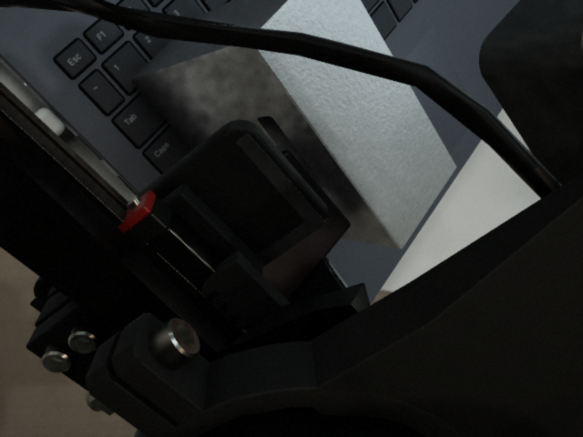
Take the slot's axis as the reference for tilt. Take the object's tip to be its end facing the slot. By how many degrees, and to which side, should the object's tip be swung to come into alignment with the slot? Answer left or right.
2.0 degrees, left
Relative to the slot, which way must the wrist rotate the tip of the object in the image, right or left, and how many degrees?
Left, 2.0 degrees
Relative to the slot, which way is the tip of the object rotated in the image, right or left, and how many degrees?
Right, 2.0 degrees
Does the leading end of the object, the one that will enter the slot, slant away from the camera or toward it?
toward
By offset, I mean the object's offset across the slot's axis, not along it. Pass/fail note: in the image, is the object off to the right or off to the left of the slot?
Off to the right
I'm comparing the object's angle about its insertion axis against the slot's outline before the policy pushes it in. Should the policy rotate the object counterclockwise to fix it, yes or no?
No.
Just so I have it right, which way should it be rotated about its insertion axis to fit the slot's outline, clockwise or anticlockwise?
Clockwise
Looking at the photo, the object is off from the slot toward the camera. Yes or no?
No
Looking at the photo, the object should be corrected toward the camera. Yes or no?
Yes
